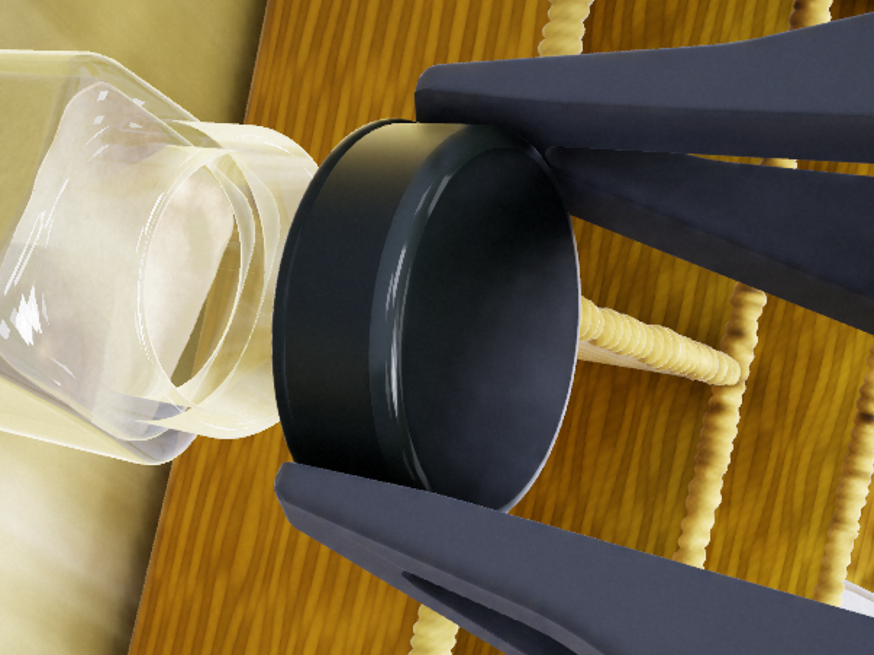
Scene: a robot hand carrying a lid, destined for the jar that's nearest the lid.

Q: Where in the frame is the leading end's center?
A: [386, 324]
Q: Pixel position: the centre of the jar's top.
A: [249, 286]
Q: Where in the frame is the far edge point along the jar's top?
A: [351, 302]
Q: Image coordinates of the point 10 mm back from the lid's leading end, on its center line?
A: [467, 331]
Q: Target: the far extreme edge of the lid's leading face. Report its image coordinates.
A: [482, 339]
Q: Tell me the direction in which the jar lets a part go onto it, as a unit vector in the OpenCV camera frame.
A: [-0.75, -0.19, 0.63]
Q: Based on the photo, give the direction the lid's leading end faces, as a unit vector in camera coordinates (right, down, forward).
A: [-0.84, -0.13, 0.52]
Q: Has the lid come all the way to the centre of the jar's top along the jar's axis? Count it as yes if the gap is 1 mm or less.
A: no
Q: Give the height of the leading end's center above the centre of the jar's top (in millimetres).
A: 27
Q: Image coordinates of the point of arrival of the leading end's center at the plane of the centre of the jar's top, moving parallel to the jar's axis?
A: [215, 297]
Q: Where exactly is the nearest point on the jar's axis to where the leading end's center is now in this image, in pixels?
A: [420, 312]
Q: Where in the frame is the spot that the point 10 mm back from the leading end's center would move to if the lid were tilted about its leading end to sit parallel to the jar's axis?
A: [458, 335]
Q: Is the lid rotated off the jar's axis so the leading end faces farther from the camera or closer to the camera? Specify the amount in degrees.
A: 8.3° closer
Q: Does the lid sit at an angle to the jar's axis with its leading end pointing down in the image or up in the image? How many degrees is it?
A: 3.4° down
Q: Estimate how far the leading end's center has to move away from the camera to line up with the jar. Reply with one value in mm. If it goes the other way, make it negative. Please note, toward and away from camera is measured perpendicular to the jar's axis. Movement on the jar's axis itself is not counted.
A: 5
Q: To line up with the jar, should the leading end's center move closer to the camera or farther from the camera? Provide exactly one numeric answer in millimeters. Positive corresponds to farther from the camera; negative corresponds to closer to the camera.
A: 5
